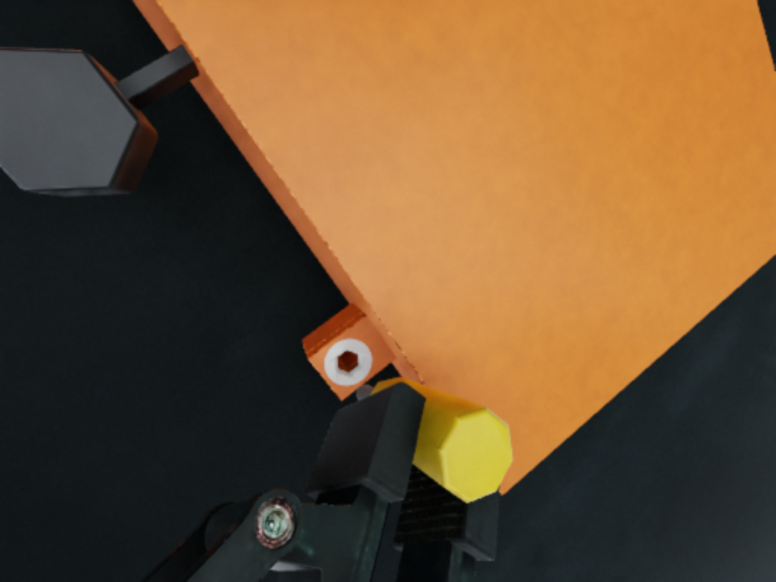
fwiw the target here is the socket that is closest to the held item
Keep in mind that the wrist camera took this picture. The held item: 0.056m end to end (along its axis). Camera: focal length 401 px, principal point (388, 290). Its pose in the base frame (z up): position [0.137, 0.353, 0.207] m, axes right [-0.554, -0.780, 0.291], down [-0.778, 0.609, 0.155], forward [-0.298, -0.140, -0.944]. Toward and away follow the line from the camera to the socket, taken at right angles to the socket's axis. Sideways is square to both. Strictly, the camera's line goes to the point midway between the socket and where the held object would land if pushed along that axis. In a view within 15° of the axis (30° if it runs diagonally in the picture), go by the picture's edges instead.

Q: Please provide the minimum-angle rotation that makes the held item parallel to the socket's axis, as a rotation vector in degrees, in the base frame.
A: [-12, -5, 0]
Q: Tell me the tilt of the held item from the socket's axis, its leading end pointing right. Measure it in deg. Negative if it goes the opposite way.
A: -12
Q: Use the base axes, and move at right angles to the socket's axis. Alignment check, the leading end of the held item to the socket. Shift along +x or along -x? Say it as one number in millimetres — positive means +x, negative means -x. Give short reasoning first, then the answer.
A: Move right ≈ 1.4 mm, along [-0.13, -0.99, 0.00]
Move to the far side ≈ -4.7 mm, along [-0.99, 0.13, 0.00]
x: 1.4 × -0.13 + -4.7 × -0.99 = 4.5 mm
Final answer: 4.5
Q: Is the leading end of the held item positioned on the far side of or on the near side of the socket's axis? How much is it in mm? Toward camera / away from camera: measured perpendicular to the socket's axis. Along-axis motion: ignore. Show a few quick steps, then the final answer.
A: Leading end at (359, 390), socket at (348, 362)
Gap along the axis ≈ 11.1 mm
Pushed straight in, it lands at (351, 376)
Its miss has a component of 14.1 px to the far side
Scale that way ≈ 2.98 px/mm
Offset = 14.1 / 2.98 = 4.7 mm
Final answer: Far side, 4.7 mm
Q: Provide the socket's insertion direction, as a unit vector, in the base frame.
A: [0.00, 0.00, -1.00]
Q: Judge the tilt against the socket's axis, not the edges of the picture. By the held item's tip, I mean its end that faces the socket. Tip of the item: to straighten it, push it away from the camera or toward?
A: Toward
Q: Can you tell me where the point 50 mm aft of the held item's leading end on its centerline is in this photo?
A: (458, 444)
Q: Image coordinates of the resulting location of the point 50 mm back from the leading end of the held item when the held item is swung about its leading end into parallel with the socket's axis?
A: (426, 506)
